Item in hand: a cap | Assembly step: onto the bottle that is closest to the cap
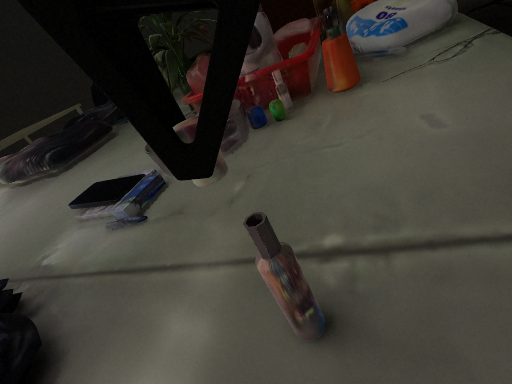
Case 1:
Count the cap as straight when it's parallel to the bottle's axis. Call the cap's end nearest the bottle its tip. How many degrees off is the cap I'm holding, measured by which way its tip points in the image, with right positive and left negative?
-3°
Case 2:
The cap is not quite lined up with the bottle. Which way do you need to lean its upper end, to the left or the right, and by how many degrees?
To the left, 3°
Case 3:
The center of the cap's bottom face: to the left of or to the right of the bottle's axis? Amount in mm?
8 mm left
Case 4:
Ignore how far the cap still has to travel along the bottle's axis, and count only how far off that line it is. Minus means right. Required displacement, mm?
-8 mm
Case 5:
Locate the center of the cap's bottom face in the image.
[212, 177]
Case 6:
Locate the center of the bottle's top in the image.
[254, 219]
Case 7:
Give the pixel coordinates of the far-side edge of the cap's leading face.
[209, 171]
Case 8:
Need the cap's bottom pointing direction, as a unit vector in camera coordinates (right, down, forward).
[0.35, 0.81, 0.48]
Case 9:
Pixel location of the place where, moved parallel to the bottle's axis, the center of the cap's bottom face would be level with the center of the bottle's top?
[240, 227]
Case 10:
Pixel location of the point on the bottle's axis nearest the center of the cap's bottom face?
[227, 169]
